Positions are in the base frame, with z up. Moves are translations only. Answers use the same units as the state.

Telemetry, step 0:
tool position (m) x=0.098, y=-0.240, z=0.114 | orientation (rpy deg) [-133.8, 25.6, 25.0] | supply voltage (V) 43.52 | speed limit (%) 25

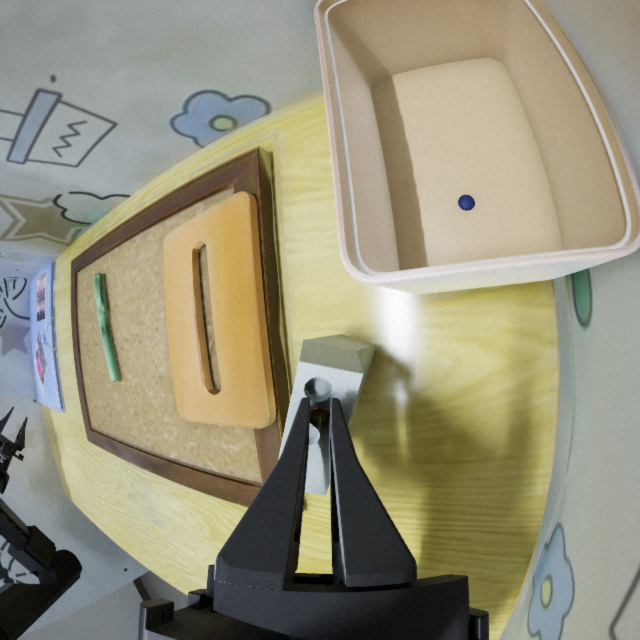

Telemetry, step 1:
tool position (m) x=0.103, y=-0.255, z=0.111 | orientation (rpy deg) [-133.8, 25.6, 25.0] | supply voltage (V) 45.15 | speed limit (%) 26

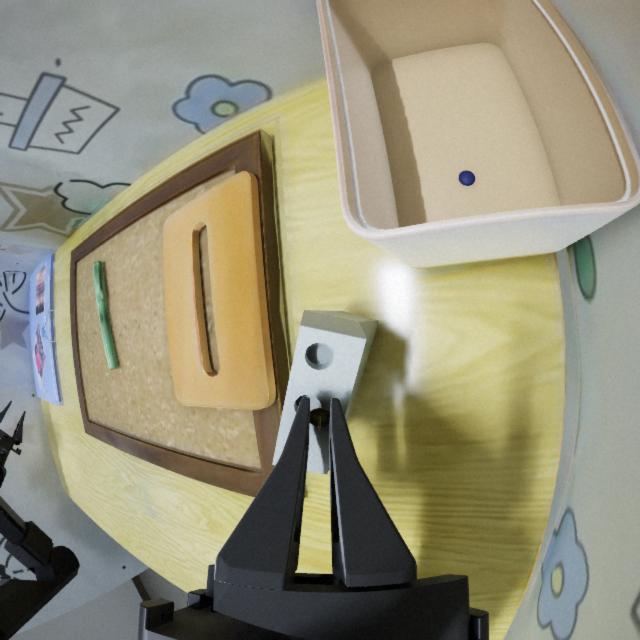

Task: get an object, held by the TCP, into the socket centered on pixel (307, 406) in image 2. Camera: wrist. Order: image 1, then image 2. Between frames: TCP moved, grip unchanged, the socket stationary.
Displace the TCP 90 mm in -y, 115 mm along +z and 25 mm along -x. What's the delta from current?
x=-0.025, y=-0.090, z=0.115

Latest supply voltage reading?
45.15 V

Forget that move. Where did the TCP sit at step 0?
x=0.098, y=-0.240, z=0.114

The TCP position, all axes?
x=0.103, y=-0.255, z=0.111
